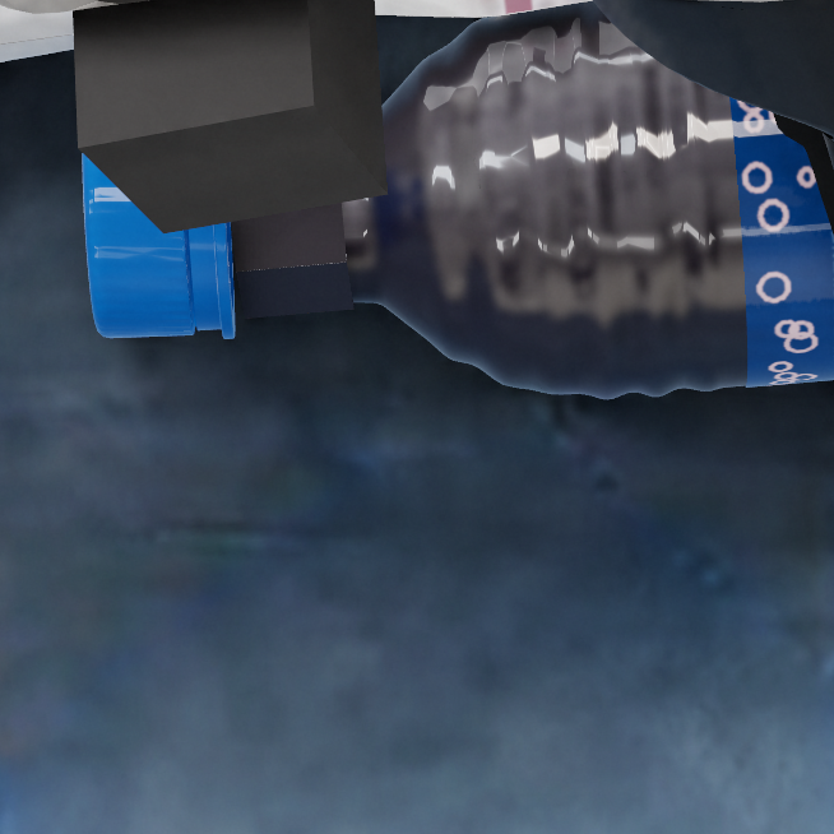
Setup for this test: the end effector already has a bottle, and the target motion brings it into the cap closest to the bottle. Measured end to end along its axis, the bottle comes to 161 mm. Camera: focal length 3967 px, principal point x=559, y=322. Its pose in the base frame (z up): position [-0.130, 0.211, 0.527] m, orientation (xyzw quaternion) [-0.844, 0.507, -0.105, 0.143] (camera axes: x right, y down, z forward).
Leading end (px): x=238, y=225
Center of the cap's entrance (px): x=227, y=218
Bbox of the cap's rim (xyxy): [221, 126, 233, 311]
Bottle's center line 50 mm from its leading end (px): x=605, y=193
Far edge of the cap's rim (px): x=229, y=218
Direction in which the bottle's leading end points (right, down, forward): [-1.00, 0.09, 0.00]
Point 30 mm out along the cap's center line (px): x=448, y=205
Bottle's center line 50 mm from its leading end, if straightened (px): x=605, y=204
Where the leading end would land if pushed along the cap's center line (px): x=228, y=226
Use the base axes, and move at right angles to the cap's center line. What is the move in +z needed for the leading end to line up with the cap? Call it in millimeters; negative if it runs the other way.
2.3
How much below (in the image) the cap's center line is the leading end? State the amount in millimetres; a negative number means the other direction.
1.0
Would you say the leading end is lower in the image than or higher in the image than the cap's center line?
Lower
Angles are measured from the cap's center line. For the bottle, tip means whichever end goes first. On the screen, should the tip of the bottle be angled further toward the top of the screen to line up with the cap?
Yes
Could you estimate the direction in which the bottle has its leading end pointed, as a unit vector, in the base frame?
[-0.53, 0.84, -0.06]
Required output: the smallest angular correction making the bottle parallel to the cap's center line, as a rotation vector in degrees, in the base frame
[3, 2, 0]
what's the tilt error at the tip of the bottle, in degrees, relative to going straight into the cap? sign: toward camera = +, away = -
-3°
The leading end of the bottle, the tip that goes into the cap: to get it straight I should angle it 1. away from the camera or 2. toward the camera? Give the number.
2
